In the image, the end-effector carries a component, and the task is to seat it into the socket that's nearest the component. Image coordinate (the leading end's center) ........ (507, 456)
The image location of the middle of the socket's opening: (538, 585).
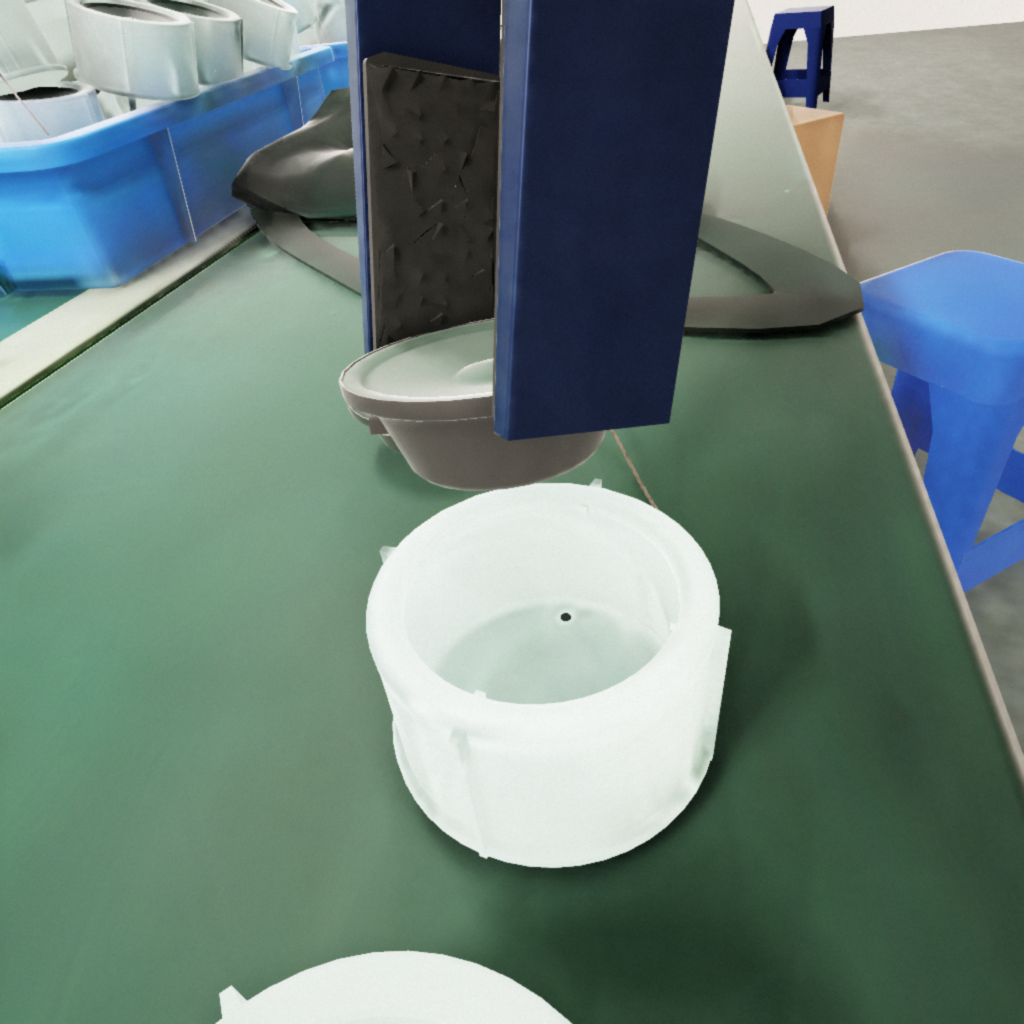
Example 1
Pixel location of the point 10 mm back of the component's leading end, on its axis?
(499, 403)
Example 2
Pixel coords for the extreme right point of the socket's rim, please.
(677, 569)
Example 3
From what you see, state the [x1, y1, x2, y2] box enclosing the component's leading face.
[417, 422, 600, 498]
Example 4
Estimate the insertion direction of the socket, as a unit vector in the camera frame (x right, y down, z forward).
[0.10, 0.77, 0.63]
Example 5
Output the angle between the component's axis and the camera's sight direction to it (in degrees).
67.8
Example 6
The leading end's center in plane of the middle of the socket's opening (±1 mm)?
no
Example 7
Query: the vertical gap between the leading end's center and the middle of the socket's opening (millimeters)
18.0
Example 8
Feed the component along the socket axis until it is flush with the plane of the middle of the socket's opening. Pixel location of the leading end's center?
(517, 531)
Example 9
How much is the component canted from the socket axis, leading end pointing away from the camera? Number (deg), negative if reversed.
-12.0
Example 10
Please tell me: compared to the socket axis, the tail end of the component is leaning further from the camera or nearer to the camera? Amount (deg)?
12.0° further
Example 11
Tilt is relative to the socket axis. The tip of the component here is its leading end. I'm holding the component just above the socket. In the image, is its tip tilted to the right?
Yes
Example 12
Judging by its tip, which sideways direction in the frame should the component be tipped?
Left
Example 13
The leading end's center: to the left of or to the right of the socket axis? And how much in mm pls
2.9 mm left
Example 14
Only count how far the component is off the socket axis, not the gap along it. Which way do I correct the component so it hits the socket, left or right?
right
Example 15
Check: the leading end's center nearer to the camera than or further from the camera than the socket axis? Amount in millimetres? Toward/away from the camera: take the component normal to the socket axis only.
15.4 mm further
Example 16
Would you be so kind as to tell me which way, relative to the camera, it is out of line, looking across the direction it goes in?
Away from the camera
